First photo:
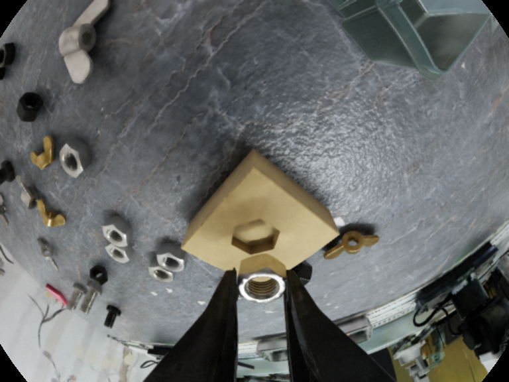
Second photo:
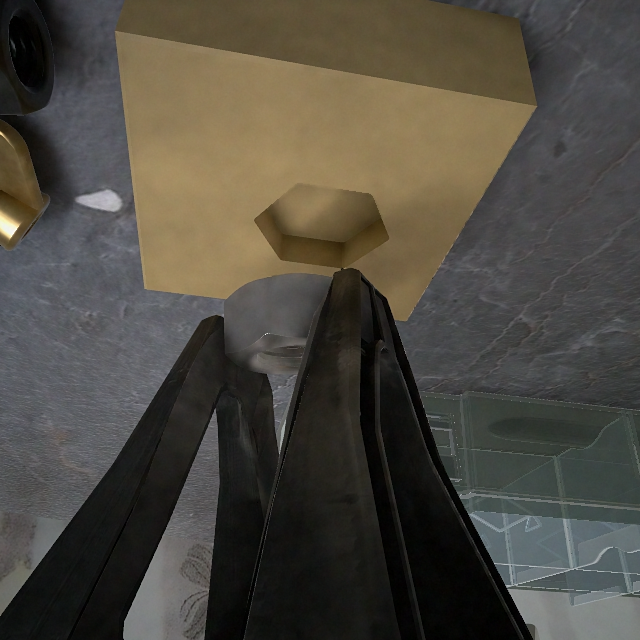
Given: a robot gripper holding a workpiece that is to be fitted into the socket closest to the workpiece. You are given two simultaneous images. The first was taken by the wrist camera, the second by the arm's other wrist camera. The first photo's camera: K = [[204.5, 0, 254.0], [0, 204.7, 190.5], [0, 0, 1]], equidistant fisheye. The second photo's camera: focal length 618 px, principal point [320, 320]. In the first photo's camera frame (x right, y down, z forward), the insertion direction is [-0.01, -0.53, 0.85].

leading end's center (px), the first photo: [261, 271]
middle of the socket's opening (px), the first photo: [255, 238]
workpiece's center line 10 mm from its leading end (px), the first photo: [261, 284]
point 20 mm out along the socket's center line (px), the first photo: [255, 265]
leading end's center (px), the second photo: [292, 296]
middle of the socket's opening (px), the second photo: [322, 229]
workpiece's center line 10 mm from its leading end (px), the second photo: [295, 344]
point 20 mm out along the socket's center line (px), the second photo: [319, 307]
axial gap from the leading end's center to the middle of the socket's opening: 19.6 mm
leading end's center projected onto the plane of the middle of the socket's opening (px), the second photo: [297, 219]
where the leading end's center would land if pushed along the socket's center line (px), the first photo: [260, 244]
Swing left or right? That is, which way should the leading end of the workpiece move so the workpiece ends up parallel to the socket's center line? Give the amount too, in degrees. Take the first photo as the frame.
0 degrees
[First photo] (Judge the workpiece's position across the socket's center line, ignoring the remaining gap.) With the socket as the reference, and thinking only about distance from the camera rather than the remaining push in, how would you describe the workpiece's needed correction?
Closer to the camera
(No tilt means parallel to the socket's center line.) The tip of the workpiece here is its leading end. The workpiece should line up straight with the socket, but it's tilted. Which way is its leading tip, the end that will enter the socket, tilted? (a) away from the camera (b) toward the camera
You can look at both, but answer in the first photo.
a
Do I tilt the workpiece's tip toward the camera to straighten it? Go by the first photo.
Yes.
